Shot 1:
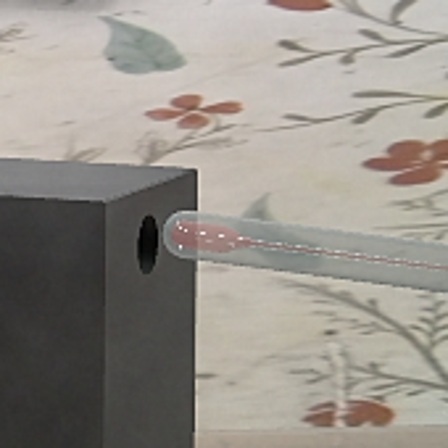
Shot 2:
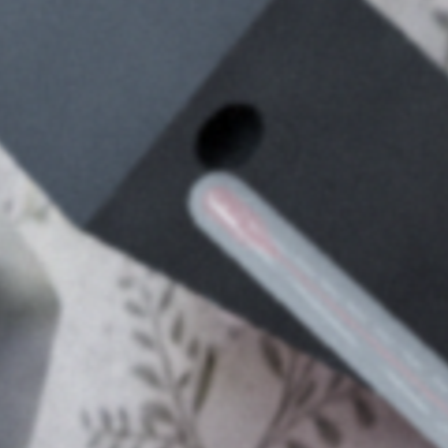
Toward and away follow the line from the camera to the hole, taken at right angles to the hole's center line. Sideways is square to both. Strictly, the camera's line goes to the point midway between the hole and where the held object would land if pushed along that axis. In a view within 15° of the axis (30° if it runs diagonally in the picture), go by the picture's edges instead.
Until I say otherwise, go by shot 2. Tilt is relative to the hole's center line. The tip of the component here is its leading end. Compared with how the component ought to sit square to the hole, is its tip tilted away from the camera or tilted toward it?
Toward it

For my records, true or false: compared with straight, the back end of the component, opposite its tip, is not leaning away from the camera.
False

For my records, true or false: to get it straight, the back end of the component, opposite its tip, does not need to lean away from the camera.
True

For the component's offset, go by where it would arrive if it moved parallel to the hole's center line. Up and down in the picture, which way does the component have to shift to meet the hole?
Up

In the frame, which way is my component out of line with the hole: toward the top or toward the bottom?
bottom

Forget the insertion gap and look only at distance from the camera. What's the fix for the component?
Move it away from the camera.

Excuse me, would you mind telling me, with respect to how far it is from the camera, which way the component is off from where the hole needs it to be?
Too near the camera

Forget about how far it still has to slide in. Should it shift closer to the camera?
No
